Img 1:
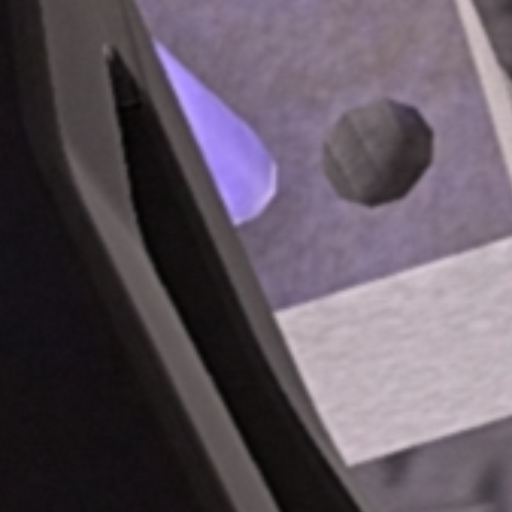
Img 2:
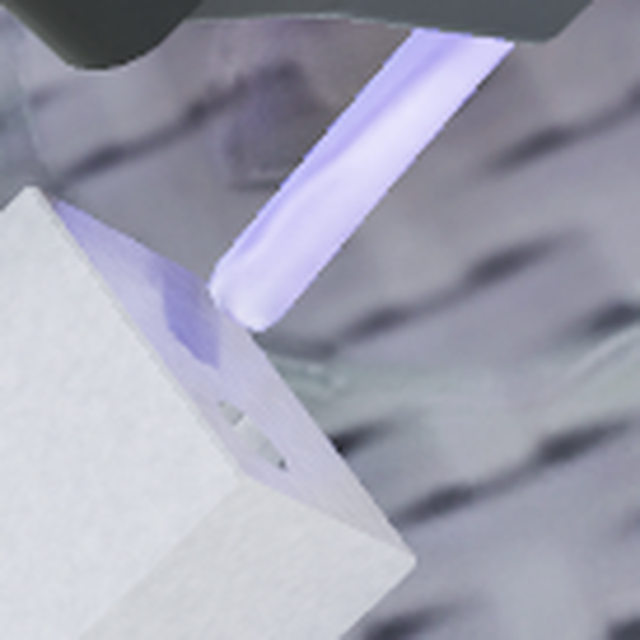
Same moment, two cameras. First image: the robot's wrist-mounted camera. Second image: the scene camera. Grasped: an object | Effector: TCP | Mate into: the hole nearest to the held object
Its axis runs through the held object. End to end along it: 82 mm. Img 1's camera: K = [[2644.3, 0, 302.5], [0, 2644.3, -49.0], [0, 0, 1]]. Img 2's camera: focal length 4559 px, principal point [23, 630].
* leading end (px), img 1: [239, 187]
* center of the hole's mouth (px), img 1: [377, 152]
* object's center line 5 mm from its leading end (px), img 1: [212, 161]
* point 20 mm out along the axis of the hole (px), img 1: [312, 37]
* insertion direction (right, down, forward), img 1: [0.23, 0.43, 0.87]
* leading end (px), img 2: [228, 315]
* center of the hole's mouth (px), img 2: [252, 434]
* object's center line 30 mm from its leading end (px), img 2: [468, 44]
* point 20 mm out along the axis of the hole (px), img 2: [422, 268]
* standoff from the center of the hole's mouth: 0.5 cm
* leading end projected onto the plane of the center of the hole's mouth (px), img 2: [188, 355]
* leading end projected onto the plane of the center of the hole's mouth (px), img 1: [256, 212]

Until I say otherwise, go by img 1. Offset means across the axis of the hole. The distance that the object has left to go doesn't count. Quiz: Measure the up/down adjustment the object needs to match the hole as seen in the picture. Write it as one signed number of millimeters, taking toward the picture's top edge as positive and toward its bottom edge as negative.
+4 mm

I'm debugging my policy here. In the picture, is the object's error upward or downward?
Downward

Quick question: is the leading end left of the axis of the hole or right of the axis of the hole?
left

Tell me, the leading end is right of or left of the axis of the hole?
left

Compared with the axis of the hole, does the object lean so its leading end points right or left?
right

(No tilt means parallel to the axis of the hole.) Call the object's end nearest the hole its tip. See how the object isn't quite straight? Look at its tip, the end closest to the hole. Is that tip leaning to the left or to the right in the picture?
Right
